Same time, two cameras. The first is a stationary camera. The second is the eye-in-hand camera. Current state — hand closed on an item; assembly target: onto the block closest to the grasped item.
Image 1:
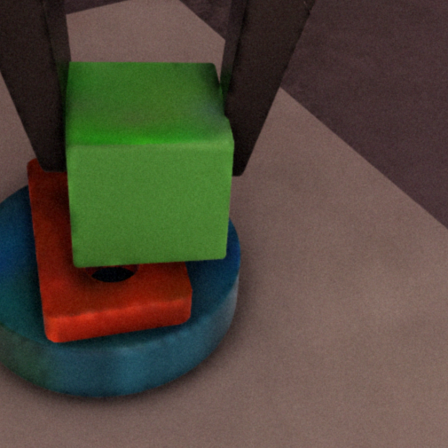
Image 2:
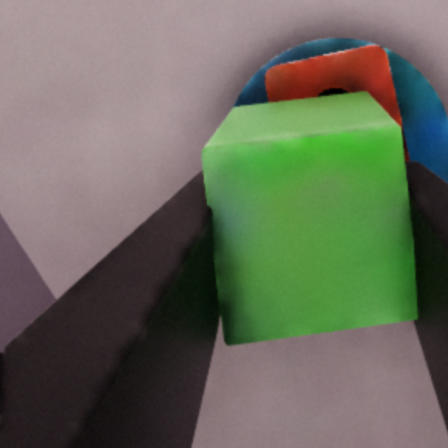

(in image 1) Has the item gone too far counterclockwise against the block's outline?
No
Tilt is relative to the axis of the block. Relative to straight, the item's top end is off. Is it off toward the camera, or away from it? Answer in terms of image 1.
away
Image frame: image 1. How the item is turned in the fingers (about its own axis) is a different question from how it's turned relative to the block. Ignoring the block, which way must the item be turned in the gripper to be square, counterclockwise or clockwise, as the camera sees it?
It must be turned clockwise in the gripper.
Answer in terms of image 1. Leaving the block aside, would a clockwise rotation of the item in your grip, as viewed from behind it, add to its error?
No
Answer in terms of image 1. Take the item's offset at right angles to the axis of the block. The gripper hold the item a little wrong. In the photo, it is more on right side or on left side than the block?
Right side
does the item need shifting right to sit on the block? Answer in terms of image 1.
no
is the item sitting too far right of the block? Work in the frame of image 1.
yes
